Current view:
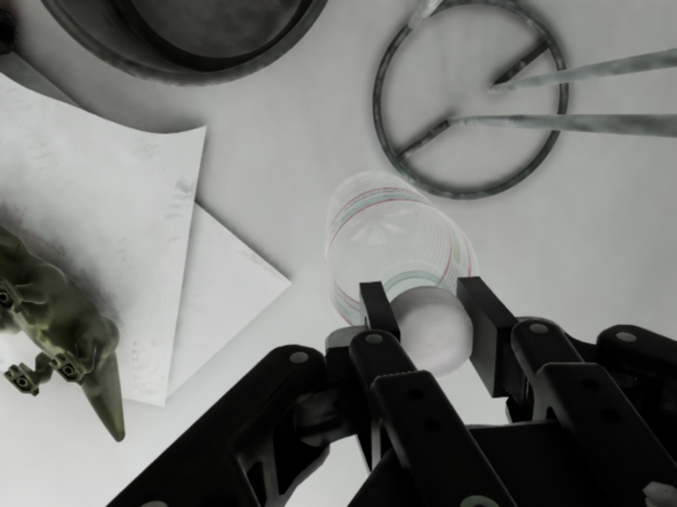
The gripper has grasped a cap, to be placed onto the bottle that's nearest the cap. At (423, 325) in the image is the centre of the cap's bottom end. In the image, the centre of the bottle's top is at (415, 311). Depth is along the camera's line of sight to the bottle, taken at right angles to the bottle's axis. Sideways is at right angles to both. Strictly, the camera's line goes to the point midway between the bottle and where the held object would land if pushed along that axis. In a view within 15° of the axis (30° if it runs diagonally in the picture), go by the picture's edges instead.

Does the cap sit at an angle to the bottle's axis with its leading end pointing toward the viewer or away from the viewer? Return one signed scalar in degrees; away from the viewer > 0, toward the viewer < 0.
-5
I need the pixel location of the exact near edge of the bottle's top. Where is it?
(398, 275)
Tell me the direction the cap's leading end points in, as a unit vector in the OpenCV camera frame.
[-0.06, -0.34, 0.94]
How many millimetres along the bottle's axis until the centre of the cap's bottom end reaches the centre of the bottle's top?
12.9 mm
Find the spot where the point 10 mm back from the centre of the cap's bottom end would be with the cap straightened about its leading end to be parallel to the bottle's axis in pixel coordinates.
(429, 339)
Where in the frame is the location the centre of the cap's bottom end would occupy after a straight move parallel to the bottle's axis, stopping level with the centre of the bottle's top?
(416, 310)
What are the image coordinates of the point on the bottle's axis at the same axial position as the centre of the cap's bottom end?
(421, 326)
